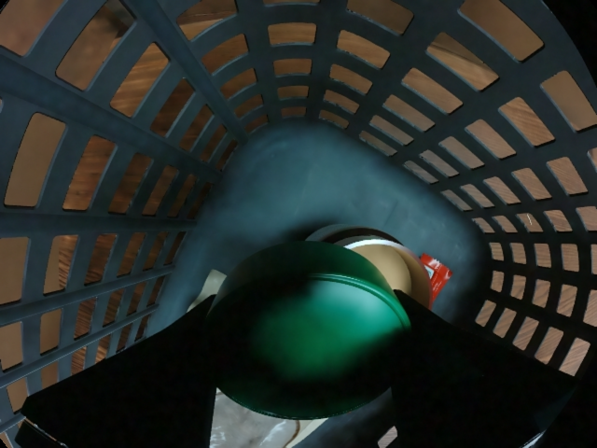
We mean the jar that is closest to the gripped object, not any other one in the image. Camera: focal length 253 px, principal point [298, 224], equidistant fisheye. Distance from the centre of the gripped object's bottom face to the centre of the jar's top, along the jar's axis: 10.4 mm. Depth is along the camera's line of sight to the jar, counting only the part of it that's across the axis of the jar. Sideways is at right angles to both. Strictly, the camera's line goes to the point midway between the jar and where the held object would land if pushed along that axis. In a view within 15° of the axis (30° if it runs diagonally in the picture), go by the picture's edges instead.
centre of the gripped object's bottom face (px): [304, 327]
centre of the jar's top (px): [371, 310]
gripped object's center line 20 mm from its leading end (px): [307, 366]
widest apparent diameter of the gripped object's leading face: 180 px
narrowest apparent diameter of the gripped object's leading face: 142 px
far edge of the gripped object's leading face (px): [335, 378]
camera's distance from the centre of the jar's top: 10.8 cm
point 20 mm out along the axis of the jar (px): [387, 330]
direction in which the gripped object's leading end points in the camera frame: [-0.01, -0.27, 0.96]
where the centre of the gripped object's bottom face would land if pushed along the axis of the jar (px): [304, 316]
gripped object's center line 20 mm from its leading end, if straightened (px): [307, 355]
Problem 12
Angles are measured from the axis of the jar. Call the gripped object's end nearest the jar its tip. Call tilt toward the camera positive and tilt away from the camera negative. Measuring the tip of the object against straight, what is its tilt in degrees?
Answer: +13°
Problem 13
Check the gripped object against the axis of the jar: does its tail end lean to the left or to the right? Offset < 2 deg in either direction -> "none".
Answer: left
